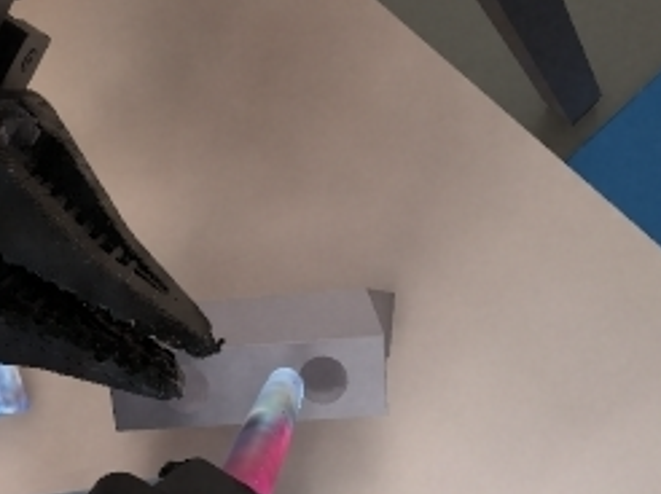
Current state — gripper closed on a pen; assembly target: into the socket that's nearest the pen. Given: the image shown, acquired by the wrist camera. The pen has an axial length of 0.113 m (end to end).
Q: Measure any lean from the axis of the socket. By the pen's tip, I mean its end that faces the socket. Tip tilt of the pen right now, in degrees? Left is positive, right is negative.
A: -8°

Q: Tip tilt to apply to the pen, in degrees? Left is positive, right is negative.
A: +8°

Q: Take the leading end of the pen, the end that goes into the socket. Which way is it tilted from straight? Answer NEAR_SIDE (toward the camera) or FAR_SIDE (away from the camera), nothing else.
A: FAR_SIDE

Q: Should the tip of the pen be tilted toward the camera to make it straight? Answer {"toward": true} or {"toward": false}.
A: {"toward": true}

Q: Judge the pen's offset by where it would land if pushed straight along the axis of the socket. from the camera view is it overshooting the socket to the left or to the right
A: to the left

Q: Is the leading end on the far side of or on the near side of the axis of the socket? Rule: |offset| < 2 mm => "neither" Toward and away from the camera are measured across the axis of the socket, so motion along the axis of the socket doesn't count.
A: near side

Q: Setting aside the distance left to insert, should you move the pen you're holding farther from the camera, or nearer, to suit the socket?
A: Farther

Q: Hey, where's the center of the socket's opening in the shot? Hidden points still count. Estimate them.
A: (322, 380)

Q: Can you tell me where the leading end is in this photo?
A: (290, 375)

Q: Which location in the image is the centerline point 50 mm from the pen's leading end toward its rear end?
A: (263, 441)

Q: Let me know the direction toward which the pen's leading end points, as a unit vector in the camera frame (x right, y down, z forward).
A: [0.26, -0.21, 0.94]

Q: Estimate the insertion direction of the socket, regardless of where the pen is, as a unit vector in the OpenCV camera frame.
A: [0.10, -0.32, 0.94]

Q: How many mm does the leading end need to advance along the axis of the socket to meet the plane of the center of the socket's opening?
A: 5 mm

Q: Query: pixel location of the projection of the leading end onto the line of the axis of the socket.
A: (324, 387)

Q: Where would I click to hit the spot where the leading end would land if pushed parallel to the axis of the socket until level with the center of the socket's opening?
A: (289, 368)

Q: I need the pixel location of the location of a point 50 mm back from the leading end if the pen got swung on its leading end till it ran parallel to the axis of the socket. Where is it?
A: (298, 464)
